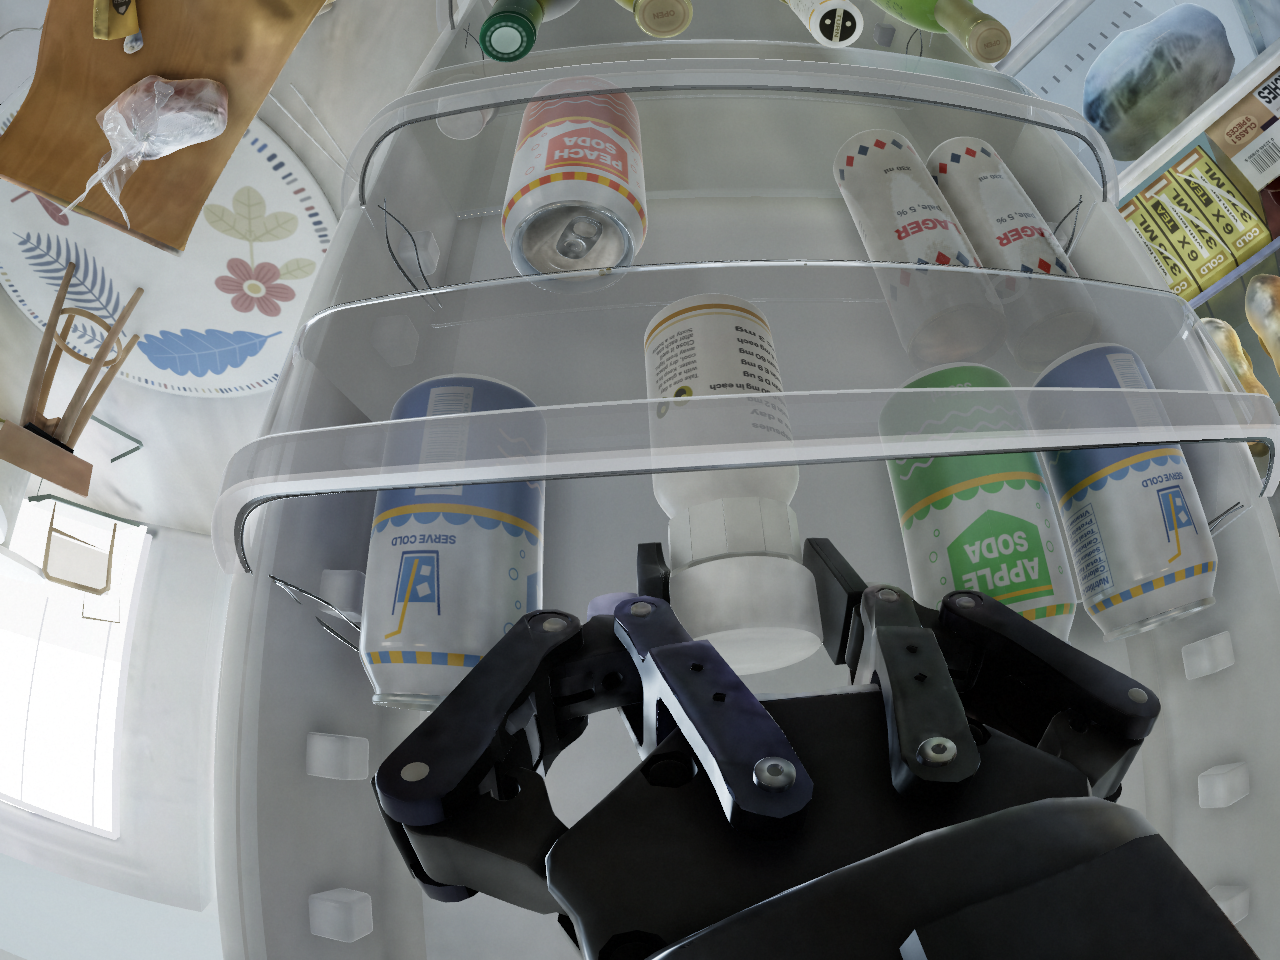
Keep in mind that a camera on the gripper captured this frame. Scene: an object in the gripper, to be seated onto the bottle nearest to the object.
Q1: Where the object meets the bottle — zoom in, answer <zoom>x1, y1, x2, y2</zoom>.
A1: <zoom>590, 450, 850, 710</zoom>
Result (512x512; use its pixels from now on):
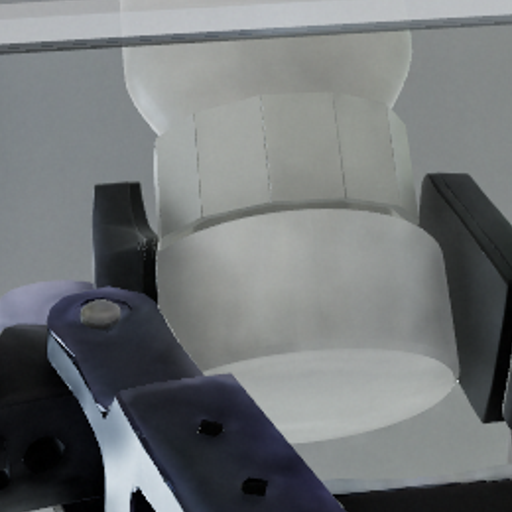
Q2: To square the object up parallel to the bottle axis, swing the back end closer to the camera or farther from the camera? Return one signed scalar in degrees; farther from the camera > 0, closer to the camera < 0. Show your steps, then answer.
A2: If it were straight, the object would be seen about 76° from end-on
It's seen about 67° from end-on
Its back end leans 76 - 67 = 9° closer to the camera, so its leading end points farther from the camera
=> 9
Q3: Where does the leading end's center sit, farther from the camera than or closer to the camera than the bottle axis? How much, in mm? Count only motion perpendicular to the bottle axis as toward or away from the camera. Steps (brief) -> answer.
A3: Leading end at (289, 279), bottle at (288, 241)
Gap along the axis ≈ 5.7 mm
Pushed straight on, it lands at (285, 240)
Its miss has a component of 1.1 px closer to the camera
Scale that way ≈ 1.84 px/mm
Offset = 1.1 / 1.84 = 0.6 mm
=> 0.6 mm closer
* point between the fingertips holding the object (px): (276, 237)
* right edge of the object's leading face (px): (442, 260)
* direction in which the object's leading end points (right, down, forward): [-0.02, -0.82, 0.57]
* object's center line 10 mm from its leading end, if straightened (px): (295, 347)
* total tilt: 10°
